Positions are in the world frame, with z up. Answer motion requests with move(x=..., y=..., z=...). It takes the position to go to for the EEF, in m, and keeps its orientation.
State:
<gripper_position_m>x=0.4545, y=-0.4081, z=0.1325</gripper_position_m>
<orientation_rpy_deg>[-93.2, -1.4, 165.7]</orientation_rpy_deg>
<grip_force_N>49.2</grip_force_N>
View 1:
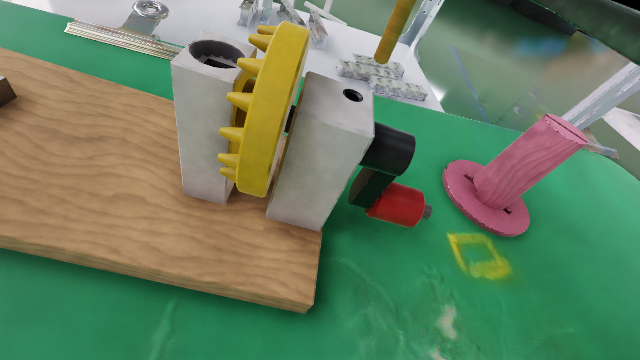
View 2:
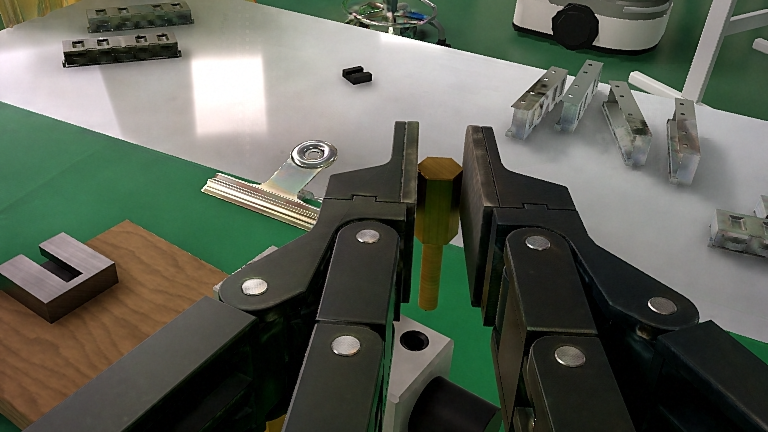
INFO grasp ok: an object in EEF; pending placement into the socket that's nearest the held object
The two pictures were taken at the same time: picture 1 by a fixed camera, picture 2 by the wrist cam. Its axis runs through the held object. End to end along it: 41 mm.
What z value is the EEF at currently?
0.1325

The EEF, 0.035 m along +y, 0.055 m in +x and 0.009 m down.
move(x=0.5095, y=-0.3731, z=0.1235)
